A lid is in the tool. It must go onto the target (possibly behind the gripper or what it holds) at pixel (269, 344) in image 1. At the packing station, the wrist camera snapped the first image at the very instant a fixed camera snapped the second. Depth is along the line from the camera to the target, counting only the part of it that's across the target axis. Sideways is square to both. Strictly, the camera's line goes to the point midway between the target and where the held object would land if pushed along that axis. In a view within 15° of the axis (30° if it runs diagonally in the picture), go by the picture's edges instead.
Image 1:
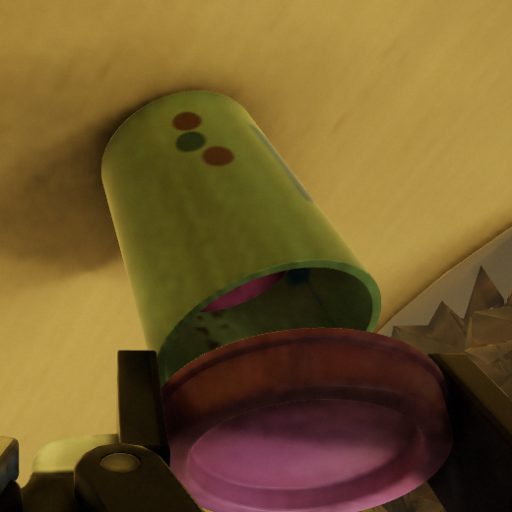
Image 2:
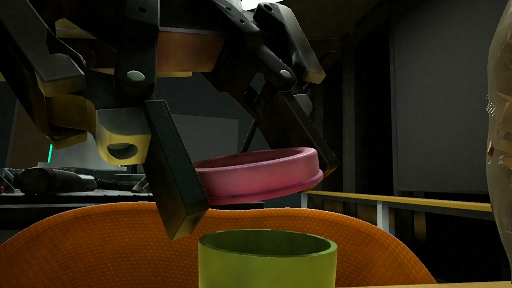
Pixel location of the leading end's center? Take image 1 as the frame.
(296, 410)
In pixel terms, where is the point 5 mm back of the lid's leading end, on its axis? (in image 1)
(300, 437)
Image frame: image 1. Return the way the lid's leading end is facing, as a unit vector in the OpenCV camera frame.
[-0.01, -0.75, 0.66]
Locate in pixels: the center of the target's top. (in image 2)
(267, 239)
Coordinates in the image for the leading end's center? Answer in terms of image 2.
(251, 184)
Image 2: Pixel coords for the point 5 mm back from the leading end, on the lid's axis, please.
(249, 170)
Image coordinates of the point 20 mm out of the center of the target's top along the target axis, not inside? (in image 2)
(269, 178)
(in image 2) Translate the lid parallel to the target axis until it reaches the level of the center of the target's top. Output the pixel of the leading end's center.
(249, 237)
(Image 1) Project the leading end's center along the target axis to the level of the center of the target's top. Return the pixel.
(257, 329)
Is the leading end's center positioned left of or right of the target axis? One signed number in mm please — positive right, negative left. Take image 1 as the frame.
-0.9
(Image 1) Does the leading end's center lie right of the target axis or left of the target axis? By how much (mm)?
Left, 0.9 mm
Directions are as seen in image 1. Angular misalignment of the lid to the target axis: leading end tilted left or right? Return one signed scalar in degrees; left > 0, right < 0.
-15
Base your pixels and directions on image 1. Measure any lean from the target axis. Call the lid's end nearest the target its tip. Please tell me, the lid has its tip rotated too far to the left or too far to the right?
Too far to the right.
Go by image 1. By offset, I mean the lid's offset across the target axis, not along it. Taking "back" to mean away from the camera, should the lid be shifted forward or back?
back
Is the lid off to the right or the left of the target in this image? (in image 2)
The left
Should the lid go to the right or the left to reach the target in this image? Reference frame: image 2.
The right
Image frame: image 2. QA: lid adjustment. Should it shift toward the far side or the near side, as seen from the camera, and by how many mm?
Near side, 2.5 mm
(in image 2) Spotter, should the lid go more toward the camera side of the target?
Yes
